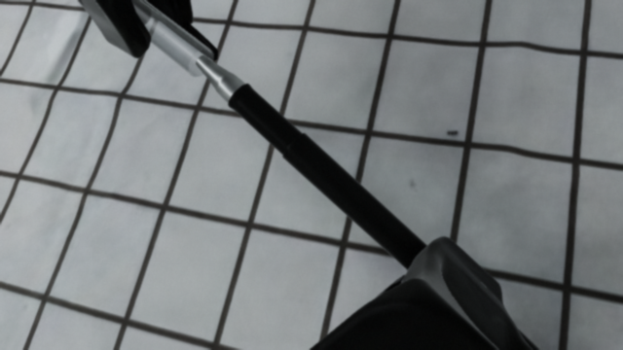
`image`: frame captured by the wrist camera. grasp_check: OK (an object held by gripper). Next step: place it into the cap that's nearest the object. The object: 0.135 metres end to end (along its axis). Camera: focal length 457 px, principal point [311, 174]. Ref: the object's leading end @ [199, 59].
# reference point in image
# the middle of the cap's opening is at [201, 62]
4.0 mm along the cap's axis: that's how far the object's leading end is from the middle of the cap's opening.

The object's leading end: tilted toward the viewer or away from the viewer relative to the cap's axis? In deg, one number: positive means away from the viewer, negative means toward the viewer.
-18
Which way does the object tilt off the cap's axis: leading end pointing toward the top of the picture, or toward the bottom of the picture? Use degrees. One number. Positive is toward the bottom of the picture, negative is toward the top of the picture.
-4
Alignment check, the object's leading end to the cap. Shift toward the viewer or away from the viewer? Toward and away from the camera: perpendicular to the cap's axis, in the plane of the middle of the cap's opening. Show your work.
Leading end at [199, 59], cap at [201, 62]
Gap along the axis ≈ 4.0 mm
Pushed straight in, it lands at [190, 52]
Its miss has a component of 14.5 px toward the viewer
Scale that way ≈ 2.36 px/mm
Offset = 14.5 / 2.36 = 6.1 mm
=> Away
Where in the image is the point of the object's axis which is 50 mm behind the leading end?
[328, 176]
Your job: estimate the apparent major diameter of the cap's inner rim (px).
30 px
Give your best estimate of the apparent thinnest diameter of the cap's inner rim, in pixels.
20 px
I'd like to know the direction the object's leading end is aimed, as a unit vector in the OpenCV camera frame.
[-0.74, -0.67, 0.06]
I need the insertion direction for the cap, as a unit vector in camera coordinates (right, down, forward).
[-0.72, -0.59, 0.37]
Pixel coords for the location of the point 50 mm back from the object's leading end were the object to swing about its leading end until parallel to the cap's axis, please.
[327, 159]
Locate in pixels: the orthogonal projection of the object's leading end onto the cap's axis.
[209, 69]
